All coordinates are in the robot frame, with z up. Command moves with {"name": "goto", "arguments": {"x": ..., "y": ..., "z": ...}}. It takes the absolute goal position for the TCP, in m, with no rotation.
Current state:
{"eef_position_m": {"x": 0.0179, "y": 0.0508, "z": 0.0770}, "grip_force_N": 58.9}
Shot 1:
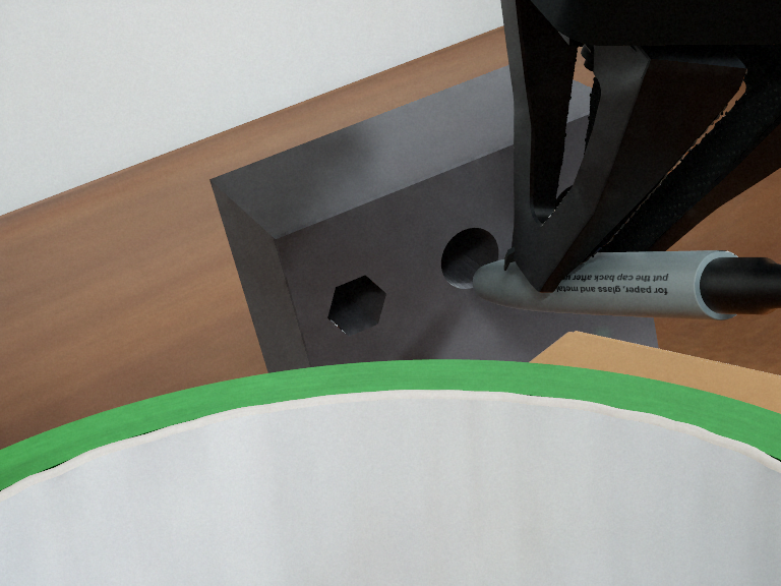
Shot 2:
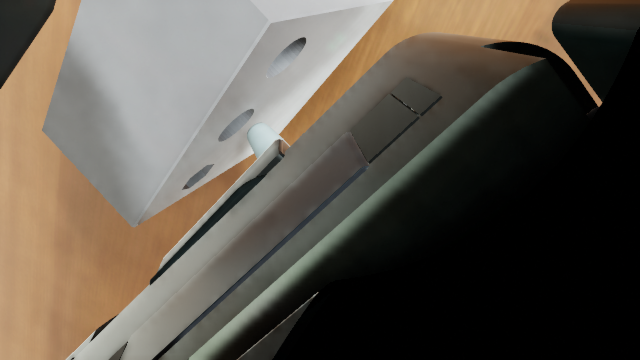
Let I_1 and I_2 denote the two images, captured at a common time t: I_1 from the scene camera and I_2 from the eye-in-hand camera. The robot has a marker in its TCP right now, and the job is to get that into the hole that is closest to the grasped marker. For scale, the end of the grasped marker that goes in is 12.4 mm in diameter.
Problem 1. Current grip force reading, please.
58.9 N
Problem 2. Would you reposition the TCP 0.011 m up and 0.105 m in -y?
{"name": "goto", "arguments": {"x": 0.0179, "y": -0.0542, "z": 0.0880}}
